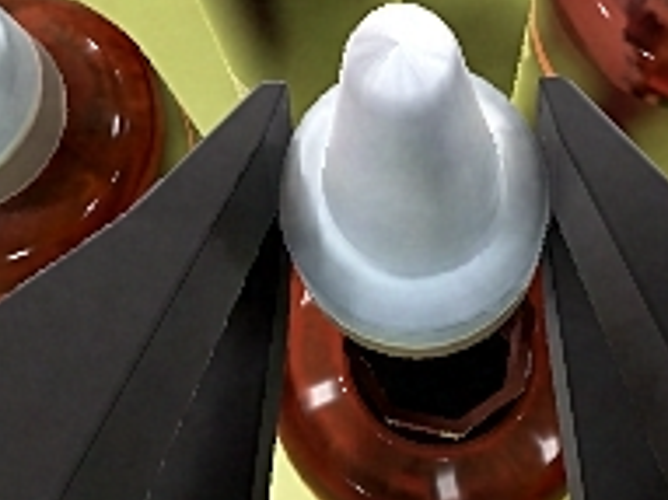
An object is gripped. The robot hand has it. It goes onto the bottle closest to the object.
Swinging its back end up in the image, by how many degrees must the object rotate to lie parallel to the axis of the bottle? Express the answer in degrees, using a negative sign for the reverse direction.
-0.3
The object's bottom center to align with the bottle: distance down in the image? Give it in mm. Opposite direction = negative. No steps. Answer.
10.2
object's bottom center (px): [416, 230]
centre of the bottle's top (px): [439, 328]
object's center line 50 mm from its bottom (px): [407, 90]
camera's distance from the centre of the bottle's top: 13.0 cm
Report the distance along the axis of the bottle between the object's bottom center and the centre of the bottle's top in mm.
Unclear from nearly end-on: probably 0 to 11 mm. A side view would settle it.
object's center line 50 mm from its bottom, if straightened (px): [406, 93]
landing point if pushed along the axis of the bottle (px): [417, 239]
